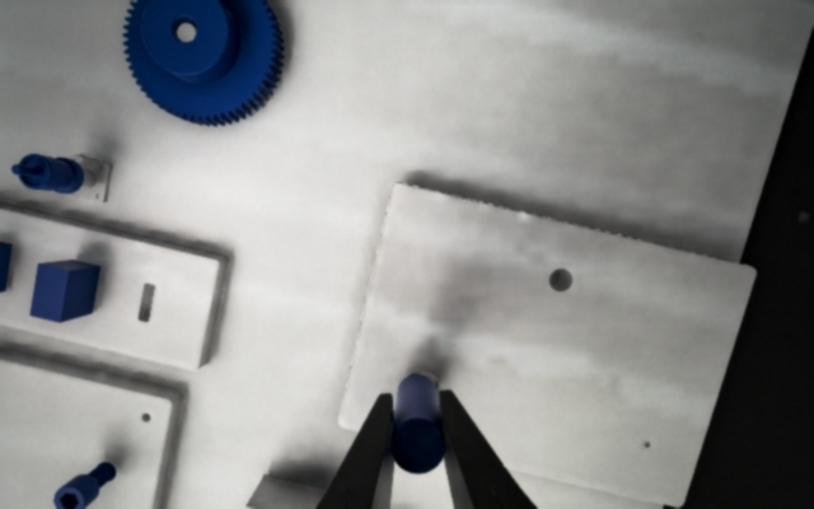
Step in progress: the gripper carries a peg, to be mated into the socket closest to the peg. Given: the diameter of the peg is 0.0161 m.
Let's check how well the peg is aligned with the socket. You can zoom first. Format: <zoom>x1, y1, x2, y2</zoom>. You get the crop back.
<zoom>340, 320, 520, 500</zoom>
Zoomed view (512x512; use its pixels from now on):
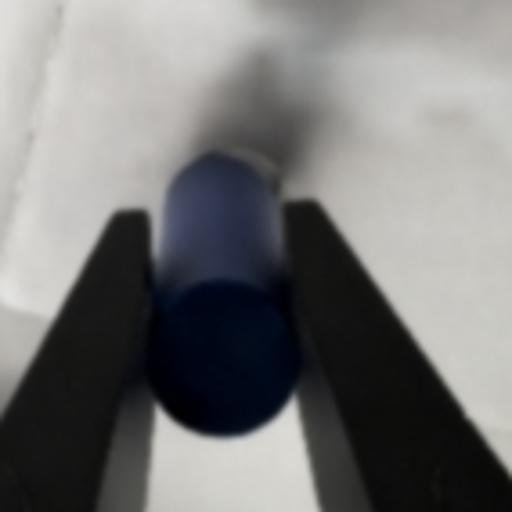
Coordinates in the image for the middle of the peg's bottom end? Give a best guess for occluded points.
(218, 210)
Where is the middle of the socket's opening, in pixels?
(232, 204)
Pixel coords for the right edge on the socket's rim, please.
(290, 203)
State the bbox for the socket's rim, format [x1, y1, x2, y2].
[175, 148, 289, 259]
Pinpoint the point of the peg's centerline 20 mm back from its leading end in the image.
(219, 259)
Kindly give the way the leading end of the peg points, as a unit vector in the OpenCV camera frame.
[0.02, 0.03, 1.00]
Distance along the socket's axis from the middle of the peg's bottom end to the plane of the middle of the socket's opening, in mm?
2 mm
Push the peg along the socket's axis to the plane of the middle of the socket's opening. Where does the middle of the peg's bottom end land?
(218, 203)
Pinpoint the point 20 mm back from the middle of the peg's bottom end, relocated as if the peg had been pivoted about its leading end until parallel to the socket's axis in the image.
(219, 277)
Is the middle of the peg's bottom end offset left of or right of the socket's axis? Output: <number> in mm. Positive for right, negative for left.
-2
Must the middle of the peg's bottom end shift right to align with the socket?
Yes
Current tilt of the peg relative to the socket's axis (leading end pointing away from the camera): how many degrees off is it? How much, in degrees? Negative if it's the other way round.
7
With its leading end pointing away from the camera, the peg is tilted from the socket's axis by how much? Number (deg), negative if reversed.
7
